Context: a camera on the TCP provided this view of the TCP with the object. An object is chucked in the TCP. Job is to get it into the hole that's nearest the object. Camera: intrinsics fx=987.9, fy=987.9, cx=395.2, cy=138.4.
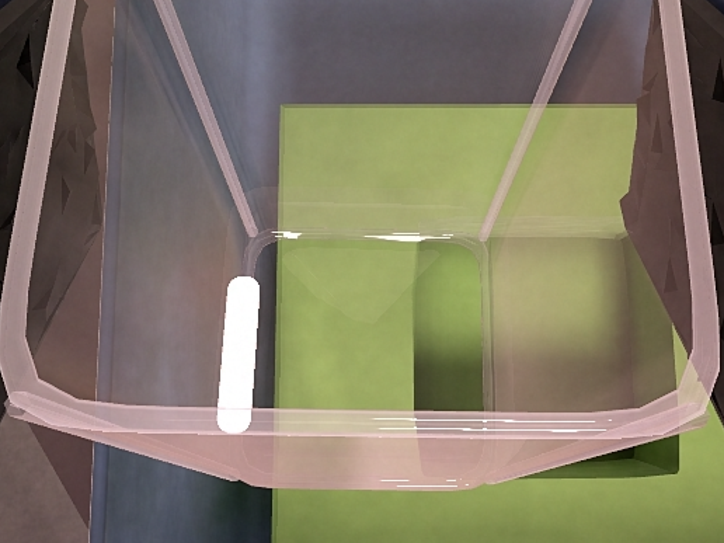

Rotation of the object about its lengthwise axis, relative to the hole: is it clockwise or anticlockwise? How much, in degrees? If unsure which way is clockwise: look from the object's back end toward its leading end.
Clockwise, 1 deg
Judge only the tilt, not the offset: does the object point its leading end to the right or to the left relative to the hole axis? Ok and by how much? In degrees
0 deg
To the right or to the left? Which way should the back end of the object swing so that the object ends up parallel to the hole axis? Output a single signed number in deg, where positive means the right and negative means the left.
0
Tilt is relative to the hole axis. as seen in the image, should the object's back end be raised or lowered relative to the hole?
it should be lowered.
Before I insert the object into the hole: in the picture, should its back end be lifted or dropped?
Dropped
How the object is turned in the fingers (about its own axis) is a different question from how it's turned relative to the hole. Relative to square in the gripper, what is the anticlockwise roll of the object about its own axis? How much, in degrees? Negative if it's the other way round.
-1
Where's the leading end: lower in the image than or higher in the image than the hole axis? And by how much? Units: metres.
Lower, 0.002 m
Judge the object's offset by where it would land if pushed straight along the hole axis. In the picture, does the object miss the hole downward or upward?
It misses downward in the picture.
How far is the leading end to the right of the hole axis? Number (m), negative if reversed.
-0.030
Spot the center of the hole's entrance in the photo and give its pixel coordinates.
(543, 343)
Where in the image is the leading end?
(365, 353)
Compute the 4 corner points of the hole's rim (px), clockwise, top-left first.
(411, 216), (664, 215), (682, 477), (414, 480)
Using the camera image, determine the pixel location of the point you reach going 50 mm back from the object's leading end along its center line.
(366, 260)
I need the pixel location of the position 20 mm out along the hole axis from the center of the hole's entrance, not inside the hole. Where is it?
(566, 340)
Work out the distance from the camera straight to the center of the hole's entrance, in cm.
17.4 cm
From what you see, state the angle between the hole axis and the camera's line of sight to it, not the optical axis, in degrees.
10 deg
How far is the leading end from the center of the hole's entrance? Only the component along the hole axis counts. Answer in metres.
Unclear when looking along the axis: about 0.000 to 0.015 m. A side view would settle it.
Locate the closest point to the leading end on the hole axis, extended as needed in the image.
(555, 341)
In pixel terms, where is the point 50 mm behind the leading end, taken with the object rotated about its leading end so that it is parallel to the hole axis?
(362, 347)
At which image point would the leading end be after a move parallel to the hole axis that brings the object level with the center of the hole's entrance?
(365, 354)
